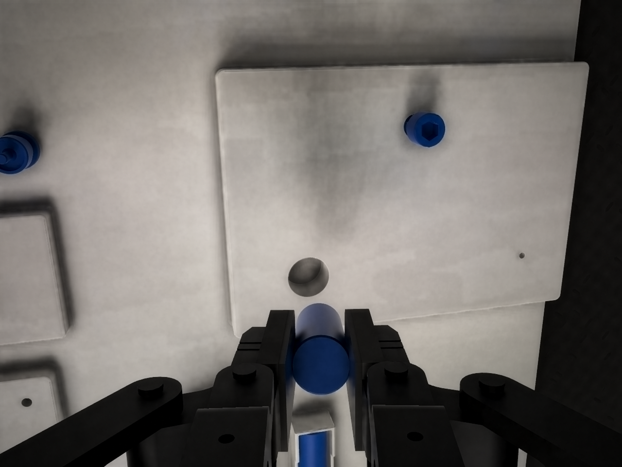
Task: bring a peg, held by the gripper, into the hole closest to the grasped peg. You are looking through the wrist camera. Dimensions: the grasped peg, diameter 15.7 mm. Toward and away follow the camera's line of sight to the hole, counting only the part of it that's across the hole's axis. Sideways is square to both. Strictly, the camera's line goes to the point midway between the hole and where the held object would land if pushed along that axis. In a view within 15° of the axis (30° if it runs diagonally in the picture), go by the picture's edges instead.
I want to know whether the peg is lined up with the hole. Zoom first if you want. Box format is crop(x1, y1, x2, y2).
crop(200, 190, 450, 440)
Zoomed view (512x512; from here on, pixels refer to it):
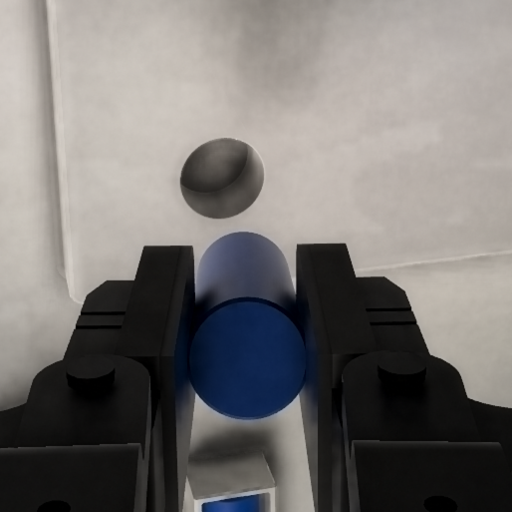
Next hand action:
Tilt the peg's tail end 4.5° right and 18.9° away from the camera, pivoting on its leading end. Move the peg 5 mm right and 2 mm toward the camera. Then slide it straight in.
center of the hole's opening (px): (222, 178)
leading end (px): (243, 277)
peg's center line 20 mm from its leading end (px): (244, 305)
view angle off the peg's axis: 12.1°
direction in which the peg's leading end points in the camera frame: [0.00, -0.04, 1.00]
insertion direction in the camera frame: [-0.22, -0.29, 0.93]
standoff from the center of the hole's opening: 34 mm
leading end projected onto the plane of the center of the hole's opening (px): (203, 201)
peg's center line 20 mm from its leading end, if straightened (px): (273, 335)
